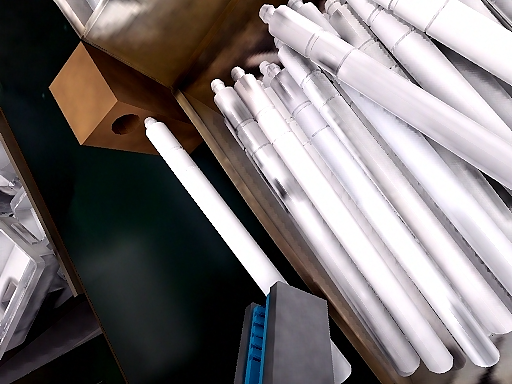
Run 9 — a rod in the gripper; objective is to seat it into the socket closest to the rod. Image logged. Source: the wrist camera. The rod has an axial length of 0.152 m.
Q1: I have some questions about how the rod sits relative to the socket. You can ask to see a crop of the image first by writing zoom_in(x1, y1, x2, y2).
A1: zoom_in(70, 80, 200, 210)
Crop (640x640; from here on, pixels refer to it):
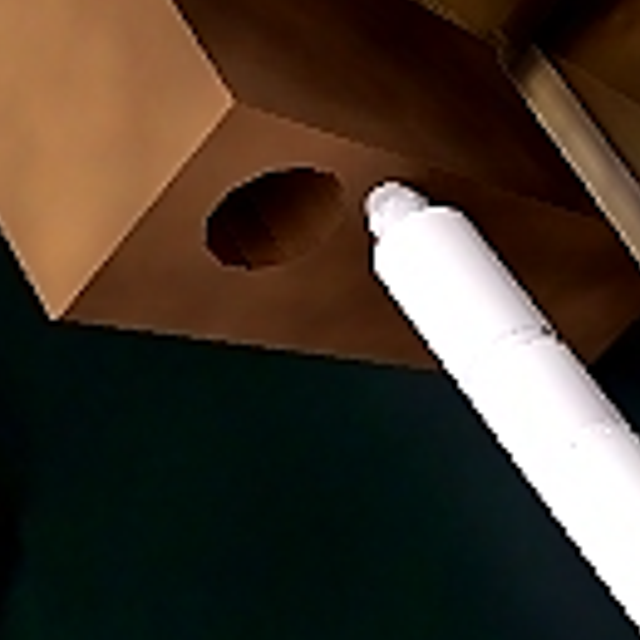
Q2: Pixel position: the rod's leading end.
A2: (388, 201)
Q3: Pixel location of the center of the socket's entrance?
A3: (278, 219)
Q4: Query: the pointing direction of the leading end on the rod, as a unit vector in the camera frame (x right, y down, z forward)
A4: [-0.61, -0.72, 0.34]
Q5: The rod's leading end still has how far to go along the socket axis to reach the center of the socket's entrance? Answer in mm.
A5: 1.8 mm
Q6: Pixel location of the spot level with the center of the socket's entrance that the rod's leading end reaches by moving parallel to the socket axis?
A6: (380, 190)
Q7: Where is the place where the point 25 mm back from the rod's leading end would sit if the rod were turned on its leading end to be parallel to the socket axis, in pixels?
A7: (497, 373)
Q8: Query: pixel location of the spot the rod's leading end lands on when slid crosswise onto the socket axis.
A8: (285, 231)
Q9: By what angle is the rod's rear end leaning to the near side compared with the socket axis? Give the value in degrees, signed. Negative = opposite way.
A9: +8.6
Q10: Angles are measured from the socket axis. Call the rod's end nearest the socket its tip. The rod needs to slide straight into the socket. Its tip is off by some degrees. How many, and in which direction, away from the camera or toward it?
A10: 8.6 degrees, away from the camera.
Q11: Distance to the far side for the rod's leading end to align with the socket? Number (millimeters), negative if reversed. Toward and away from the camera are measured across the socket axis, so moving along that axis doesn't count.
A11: -3.5
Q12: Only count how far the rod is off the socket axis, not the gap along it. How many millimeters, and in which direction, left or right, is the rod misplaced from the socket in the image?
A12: 11.1 mm, right
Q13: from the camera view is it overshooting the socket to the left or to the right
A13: to the right
